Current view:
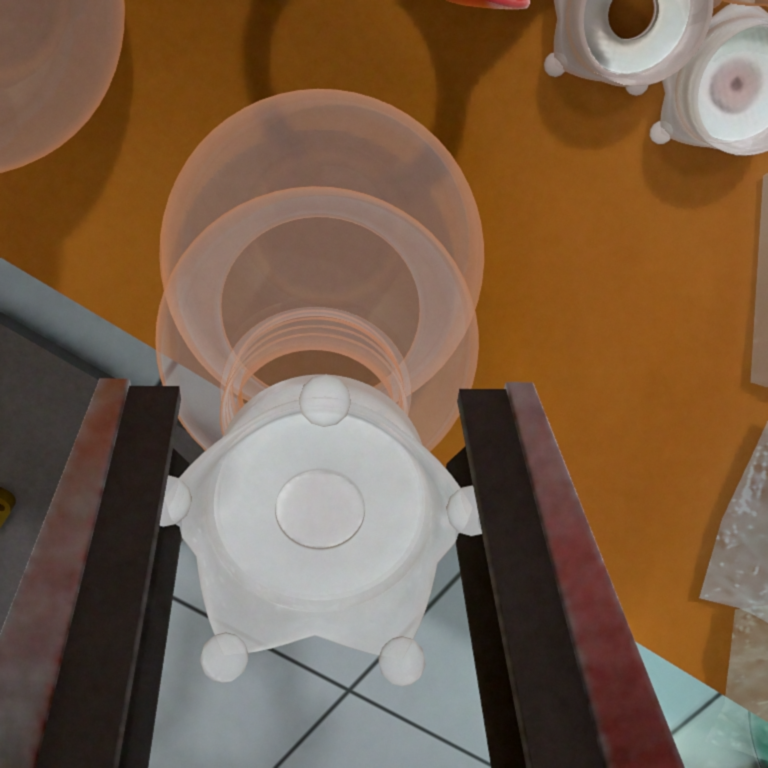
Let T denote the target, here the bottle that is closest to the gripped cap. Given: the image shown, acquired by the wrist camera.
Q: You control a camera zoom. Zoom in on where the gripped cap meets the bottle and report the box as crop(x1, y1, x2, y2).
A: crop(190, 230, 590, 630)
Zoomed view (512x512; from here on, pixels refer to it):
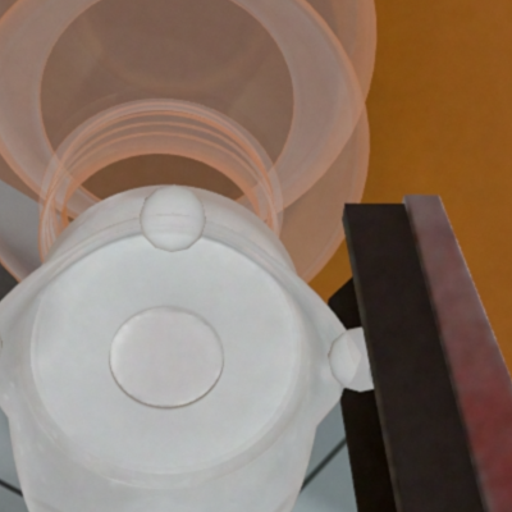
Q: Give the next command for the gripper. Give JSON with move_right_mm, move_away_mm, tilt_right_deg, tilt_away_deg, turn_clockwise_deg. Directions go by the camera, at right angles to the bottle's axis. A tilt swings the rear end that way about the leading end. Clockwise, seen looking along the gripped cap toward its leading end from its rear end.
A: {"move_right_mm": -2.0, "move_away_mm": -1.9, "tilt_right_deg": 0, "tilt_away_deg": 9, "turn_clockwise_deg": 0}
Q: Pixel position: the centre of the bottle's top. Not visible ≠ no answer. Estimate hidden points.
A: (158, 248)
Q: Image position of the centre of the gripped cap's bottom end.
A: (168, 313)
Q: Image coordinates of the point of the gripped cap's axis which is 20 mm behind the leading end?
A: (165, 376)
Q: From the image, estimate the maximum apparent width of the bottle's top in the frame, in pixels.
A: 236
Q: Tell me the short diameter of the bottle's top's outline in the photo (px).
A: 202
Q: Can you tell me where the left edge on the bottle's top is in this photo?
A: (38, 243)
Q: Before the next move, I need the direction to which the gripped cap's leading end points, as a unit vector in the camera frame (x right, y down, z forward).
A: [-0.05, -0.30, 0.95]
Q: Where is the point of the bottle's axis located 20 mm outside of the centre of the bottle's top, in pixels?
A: (153, 317)
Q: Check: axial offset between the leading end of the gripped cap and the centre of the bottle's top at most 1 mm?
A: no
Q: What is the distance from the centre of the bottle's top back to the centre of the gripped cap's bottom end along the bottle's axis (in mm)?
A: 15.7
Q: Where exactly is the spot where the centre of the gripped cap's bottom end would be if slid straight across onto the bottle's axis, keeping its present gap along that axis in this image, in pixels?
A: (154, 301)
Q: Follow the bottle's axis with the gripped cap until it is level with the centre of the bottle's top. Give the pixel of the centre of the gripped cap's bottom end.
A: (170, 259)
